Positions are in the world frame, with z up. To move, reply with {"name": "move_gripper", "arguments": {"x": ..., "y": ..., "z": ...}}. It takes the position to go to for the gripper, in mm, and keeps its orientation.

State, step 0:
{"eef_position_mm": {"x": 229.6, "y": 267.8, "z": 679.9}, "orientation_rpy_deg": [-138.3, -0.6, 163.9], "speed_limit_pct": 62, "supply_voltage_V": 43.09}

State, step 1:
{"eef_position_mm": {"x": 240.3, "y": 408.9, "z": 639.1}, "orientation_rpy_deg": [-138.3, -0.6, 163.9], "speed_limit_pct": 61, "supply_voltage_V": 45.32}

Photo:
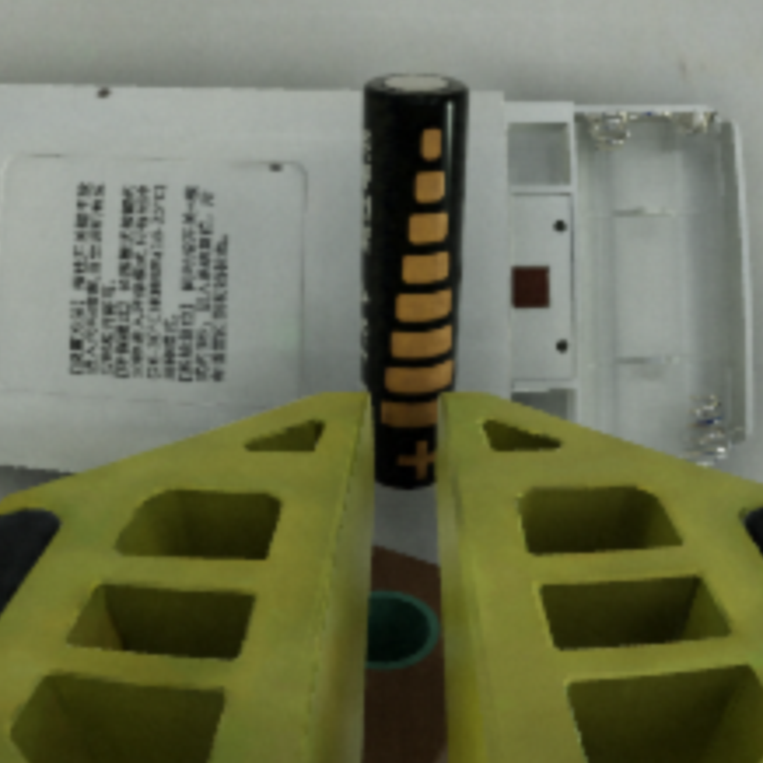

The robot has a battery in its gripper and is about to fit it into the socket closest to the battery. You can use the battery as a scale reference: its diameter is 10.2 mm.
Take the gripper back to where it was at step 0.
{"name": "move_gripper", "arguments": {"x": 229.6, "y": 267.8, "z": 679.9}}
